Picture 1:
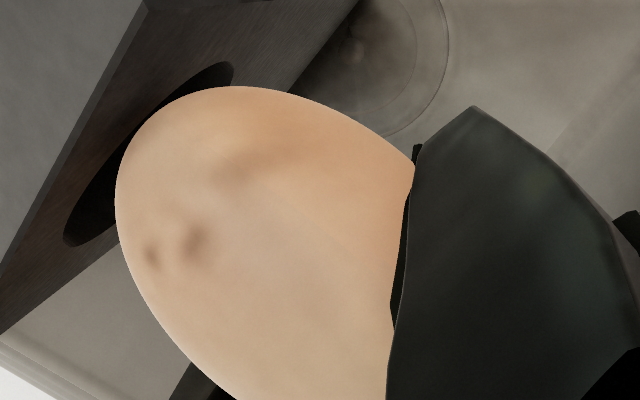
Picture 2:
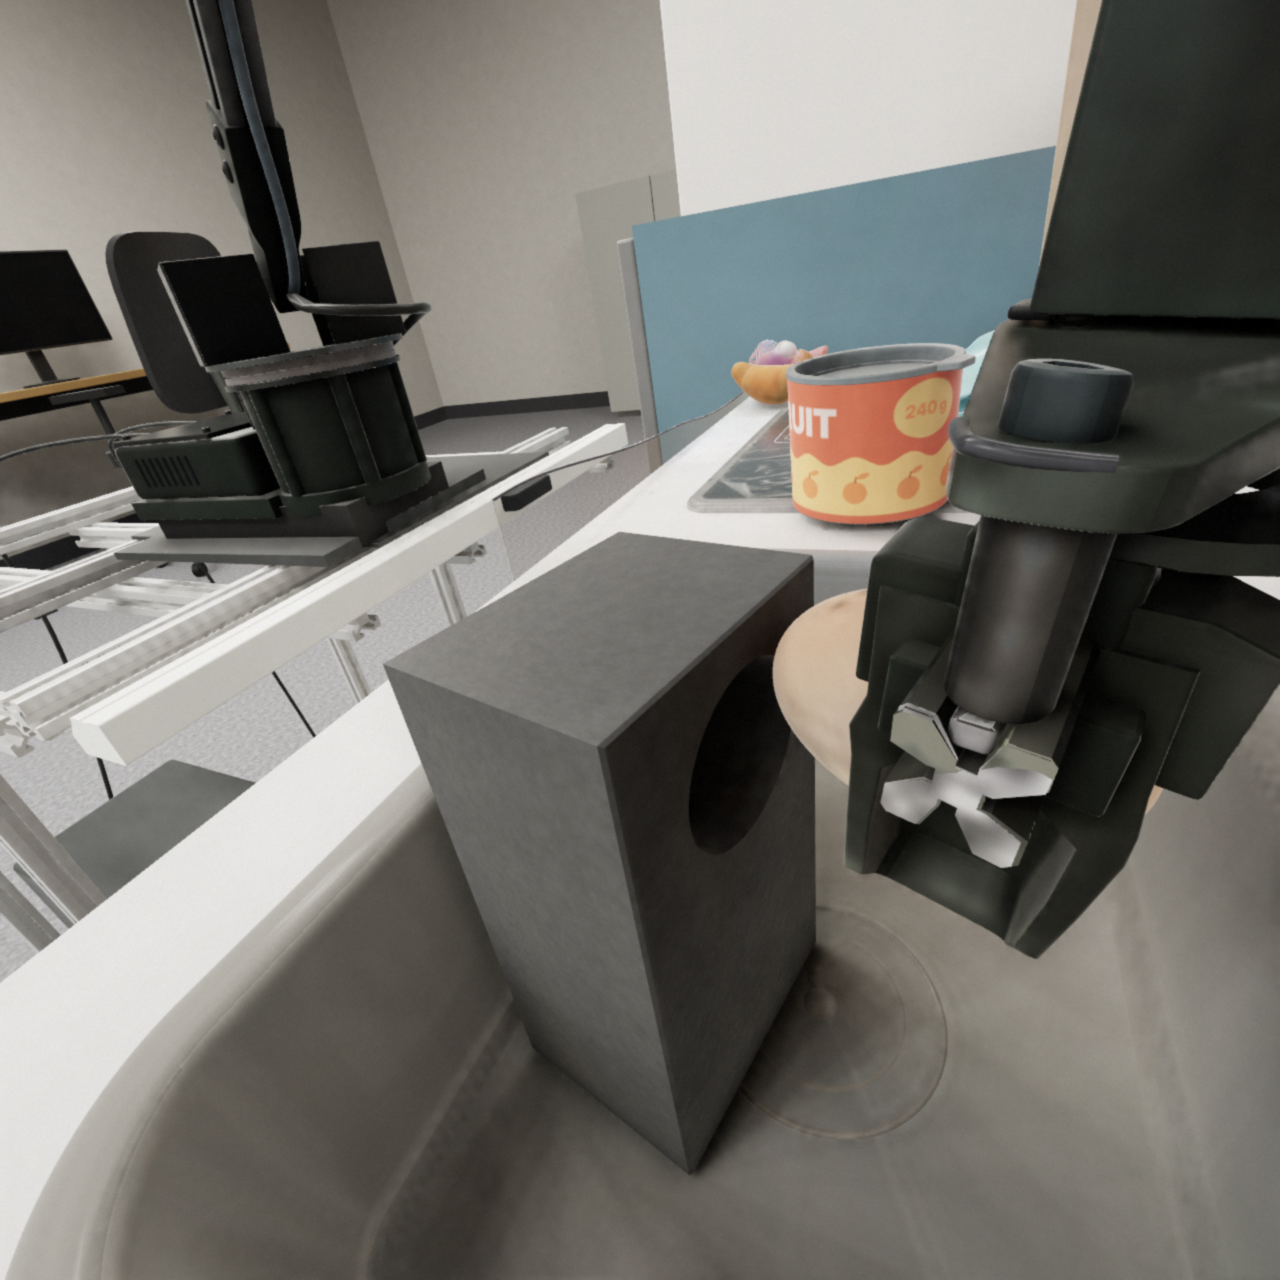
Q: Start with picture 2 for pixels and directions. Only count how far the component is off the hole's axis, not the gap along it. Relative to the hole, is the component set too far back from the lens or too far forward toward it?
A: Too far back from the lens, 1.0 mm.

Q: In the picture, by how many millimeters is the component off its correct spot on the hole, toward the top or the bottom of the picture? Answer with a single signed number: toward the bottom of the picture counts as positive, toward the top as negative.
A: -20.2 mm

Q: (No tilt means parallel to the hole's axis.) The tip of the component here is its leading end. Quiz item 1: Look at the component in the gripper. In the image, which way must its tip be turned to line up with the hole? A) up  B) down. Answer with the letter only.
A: B
